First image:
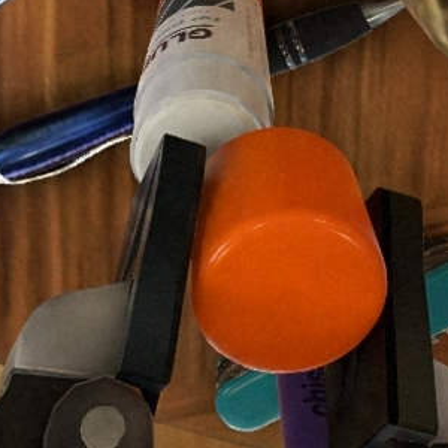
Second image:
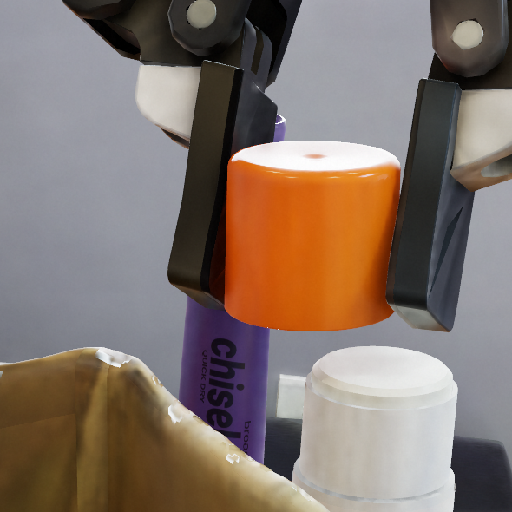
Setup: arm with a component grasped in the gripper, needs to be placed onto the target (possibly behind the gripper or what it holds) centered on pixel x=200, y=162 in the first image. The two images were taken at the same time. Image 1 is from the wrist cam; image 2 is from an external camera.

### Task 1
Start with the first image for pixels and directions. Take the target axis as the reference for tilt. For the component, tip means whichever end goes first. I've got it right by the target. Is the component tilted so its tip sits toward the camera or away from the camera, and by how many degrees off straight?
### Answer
Tip toward the camera, 3°

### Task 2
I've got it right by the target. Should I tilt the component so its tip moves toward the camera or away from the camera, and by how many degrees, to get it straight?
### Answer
Tip away from the camera, 3°

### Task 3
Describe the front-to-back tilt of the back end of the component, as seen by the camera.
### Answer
Leaning away from the camera

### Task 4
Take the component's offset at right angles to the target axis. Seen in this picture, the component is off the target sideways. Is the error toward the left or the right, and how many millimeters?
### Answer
Toward the right, 12.3 mm

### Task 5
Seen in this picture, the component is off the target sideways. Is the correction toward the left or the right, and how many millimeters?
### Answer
Toward the left, 12.3 mm

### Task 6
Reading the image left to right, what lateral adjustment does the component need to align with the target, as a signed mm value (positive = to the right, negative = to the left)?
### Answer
-12.3 mm

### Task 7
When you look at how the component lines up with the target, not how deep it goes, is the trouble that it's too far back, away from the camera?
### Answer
Yes

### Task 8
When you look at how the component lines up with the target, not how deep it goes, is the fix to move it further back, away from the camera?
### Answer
No

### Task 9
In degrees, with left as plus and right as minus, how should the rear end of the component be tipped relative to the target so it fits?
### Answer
+3°

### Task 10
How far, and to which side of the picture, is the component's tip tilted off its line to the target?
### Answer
3° to the left

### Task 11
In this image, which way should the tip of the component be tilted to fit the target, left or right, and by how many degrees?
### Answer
Right, 3 degrees
